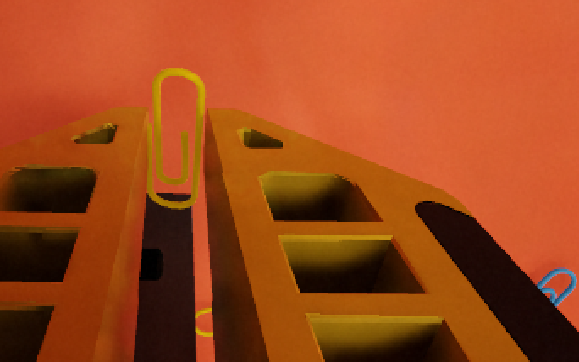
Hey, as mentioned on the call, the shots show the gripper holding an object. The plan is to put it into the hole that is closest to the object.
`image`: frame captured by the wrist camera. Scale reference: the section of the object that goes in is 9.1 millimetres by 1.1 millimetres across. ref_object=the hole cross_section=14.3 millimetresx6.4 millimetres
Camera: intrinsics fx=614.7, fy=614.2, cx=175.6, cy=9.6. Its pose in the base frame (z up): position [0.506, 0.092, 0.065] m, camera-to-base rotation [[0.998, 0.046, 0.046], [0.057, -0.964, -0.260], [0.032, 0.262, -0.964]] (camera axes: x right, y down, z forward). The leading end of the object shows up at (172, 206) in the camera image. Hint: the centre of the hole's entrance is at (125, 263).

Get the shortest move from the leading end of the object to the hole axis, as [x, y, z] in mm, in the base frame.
[-7.8, -1.0, 2.1]
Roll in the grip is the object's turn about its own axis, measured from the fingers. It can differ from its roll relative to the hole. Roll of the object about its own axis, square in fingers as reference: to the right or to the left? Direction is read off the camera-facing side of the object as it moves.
Left
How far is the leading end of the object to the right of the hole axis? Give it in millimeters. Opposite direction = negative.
7.7
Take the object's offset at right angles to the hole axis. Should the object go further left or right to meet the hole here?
left
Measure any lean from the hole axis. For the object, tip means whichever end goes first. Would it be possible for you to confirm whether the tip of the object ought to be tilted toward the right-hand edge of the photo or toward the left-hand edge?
It ought to be tilted toward the left-hand edge.
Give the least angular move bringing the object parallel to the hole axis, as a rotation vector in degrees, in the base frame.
[-1, 1, -3]
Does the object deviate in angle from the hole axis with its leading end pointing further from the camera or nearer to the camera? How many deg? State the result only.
0.8° further
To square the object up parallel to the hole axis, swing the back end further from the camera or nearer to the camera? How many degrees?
0.8° further
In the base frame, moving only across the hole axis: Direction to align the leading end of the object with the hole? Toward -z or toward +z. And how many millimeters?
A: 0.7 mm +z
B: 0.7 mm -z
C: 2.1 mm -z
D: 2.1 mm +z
D
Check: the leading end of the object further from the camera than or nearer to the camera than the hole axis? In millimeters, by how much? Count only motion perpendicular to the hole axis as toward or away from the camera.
2.6 mm further
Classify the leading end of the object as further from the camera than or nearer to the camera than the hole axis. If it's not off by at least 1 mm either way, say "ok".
Further
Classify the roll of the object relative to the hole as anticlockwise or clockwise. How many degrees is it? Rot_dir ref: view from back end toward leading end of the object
10.3° clockwise
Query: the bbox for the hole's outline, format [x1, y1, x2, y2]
[85, 246, 163, 280]
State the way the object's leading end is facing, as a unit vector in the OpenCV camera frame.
[-0.01, 0.76, 0.65]
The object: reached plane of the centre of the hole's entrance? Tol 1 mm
No
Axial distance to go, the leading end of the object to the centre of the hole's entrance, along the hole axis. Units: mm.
15.7 mm
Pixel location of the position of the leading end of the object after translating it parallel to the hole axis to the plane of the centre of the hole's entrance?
(167, 252)
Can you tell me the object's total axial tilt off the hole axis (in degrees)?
3.5
